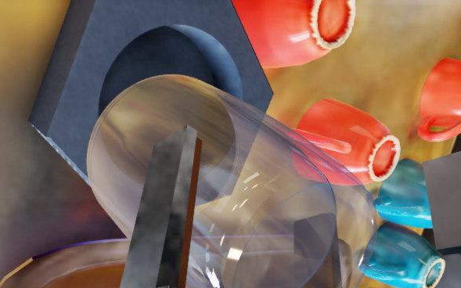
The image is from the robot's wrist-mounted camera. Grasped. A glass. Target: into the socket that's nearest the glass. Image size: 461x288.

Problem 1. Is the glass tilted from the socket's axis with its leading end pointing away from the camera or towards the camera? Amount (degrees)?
Away, 4.9°
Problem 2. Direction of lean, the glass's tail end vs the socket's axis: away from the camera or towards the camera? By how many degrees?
Towards, 4.9°
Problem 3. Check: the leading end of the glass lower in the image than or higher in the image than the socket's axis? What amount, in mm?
Lower, 21.7 mm
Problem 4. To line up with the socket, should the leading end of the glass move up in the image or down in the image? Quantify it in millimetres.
Up, 21.7 mm
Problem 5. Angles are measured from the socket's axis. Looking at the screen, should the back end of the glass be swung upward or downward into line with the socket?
upward
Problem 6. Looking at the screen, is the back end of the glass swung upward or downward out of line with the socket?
downward
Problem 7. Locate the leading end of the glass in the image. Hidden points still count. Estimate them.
(168, 156)
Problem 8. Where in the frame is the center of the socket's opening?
(178, 112)
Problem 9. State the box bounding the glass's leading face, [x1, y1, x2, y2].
[87, 74, 237, 229]
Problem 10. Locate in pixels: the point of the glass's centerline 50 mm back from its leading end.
(217, 195)
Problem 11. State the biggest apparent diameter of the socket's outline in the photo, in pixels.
166 px
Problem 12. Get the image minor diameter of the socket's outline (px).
143 px
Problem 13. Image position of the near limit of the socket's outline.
(105, 75)
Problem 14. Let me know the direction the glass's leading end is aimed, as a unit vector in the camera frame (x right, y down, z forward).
[-0.48, -0.36, 0.80]
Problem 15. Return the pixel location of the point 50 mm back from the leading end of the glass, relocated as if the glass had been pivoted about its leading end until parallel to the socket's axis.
(229, 190)
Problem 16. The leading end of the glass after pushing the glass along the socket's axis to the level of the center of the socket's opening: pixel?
(161, 152)
